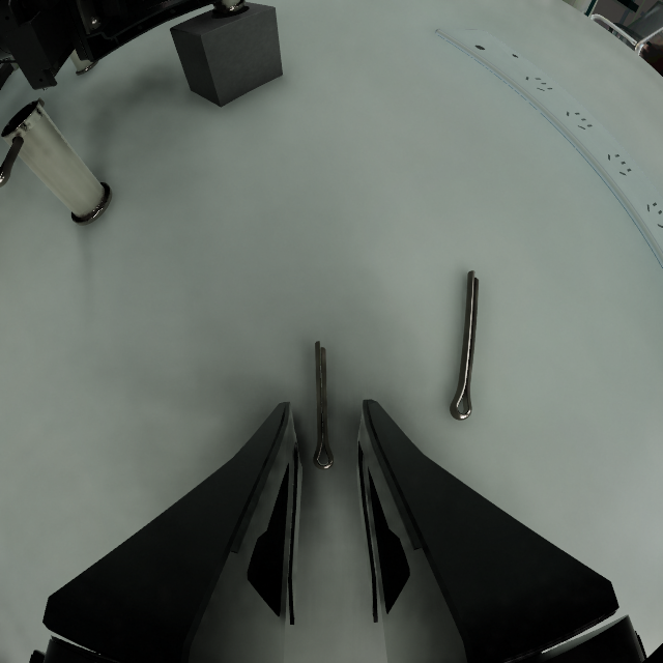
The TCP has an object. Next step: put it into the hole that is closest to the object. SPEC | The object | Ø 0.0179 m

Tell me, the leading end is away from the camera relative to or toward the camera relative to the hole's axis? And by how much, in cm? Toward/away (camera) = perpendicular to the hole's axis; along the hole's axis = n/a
Hard to tell from this view: probably between 0.5 cm toward and 0.6 cm away. I'd look again from closer, or from another side.
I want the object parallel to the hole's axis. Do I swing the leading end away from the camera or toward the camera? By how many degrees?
toward, 7°
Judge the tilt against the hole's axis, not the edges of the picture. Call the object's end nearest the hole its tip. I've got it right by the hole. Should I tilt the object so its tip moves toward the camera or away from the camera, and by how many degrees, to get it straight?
Tip toward the camera, 7°
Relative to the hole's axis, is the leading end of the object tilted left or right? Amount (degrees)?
right, 11°
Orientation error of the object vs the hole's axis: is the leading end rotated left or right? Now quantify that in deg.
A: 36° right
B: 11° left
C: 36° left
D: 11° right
D
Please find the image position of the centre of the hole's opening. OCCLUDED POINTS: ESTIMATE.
(230, 11)
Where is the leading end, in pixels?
(229, 8)
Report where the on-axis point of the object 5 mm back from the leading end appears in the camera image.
(226, 1)
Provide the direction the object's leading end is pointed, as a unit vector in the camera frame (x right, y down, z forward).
[0.14, 0.13, 0.98]
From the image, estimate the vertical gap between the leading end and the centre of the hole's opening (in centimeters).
0.3 cm
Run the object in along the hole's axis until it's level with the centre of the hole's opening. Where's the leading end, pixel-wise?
(230, 12)
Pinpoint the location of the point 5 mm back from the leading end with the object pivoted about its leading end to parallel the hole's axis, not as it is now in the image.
(228, 0)
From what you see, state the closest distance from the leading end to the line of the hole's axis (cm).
0.2 cm
